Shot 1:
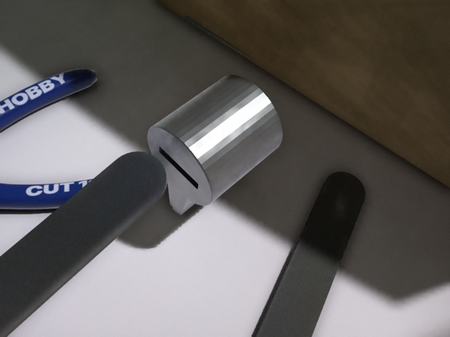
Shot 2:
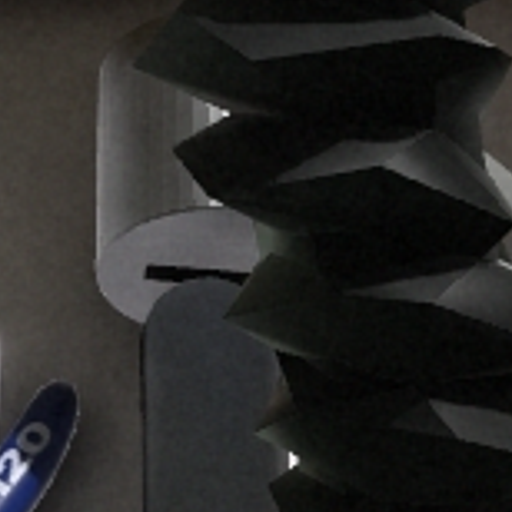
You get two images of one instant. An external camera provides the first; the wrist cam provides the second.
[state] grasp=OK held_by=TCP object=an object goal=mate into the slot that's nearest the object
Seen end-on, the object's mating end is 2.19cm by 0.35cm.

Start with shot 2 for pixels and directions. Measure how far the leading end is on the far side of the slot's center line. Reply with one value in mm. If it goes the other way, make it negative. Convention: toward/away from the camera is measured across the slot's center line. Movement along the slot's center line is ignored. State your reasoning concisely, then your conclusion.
Shot 2: leading end at x=210, y=281, slot at x=214, y=277
Shot 1: leading end at x=158, y=161, slot at x=178, y=167
Let g be the gap along the axis, d the offset away from shot 2's camera, and s the offset to the right in shot 2
s ≈ -0.6 mm
In shot 2 it looks 0.6 mm out along the axis: 0.84 g + 0.55 d = 0.6
In shot 1 it looks -6.4 mm across the axis (down is positive): 0.53 d + 0.85 s = -6.4
Solving: g = 8.0 mm, d = -11.1 mm
Answer: -11.1

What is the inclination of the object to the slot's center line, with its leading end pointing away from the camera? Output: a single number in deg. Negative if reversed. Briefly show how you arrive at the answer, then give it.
If it were straight, the object would be seen about 57° from end-on
It's seen about 65° from end-on
Its rear end leans 65 - 57 = 8° away from the camera, so its leading end points toward the camera
Answer: -8
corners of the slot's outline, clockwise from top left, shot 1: x=159, y=145, x=198, y=184, x=197, y=189, x=159, y=151
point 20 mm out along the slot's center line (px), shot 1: x=139, y=197
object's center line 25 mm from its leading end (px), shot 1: x=107, y=205
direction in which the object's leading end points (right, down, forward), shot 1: [0.70, -0.65, 0.31]
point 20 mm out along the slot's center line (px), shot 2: x=217, y=382
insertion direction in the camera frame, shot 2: [-0.08, -0.87, 0.49]
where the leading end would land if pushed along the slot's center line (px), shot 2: x=209, y=239
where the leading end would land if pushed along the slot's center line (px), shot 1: x=174, y=149
